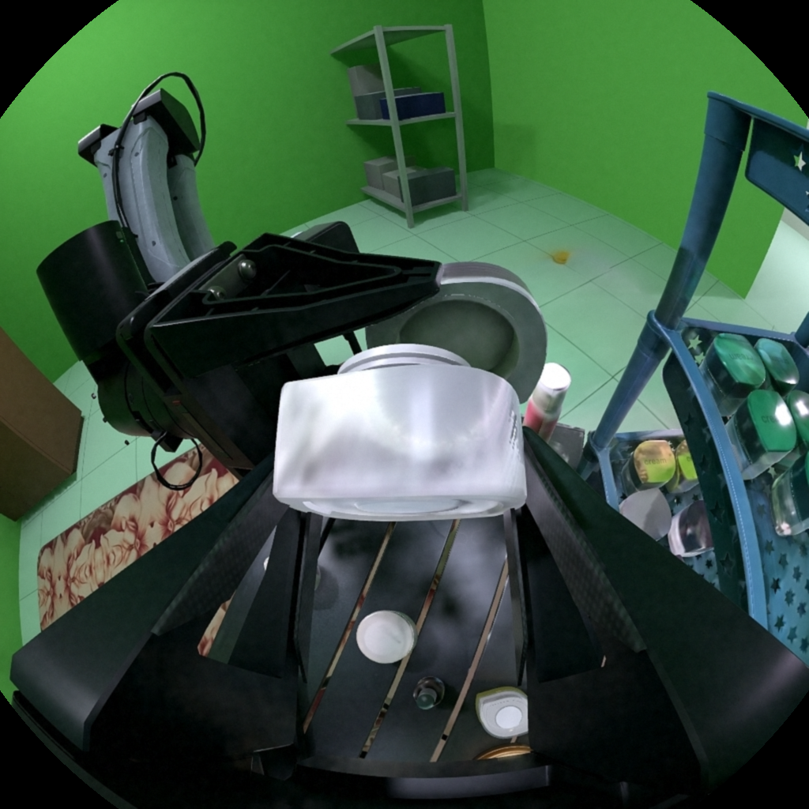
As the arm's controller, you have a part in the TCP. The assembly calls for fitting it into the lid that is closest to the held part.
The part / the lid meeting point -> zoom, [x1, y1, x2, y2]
[290, 230, 640, 580]
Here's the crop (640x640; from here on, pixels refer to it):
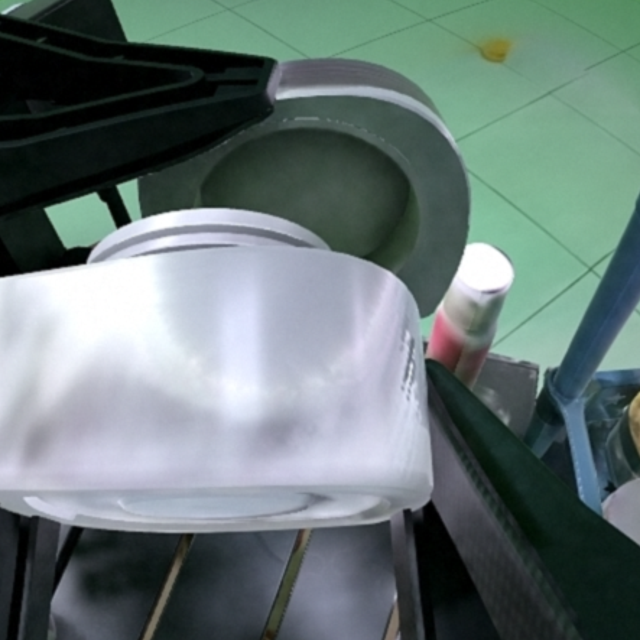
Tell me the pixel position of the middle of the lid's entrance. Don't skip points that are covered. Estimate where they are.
(306, 229)
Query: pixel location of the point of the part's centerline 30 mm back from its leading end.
(213, 493)
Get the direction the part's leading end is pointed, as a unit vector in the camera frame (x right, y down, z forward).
[0.00, -0.91, 0.41]
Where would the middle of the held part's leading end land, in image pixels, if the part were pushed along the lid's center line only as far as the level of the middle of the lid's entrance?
(221, 207)
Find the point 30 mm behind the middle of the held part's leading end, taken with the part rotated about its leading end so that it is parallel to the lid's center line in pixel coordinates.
(185, 463)
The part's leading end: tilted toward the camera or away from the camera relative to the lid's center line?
Toward
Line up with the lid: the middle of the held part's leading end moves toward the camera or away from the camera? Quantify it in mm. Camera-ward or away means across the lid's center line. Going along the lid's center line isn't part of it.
Away, 3 mm
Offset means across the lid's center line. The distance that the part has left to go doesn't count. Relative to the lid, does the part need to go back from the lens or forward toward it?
Back from the lens, 3 mm.
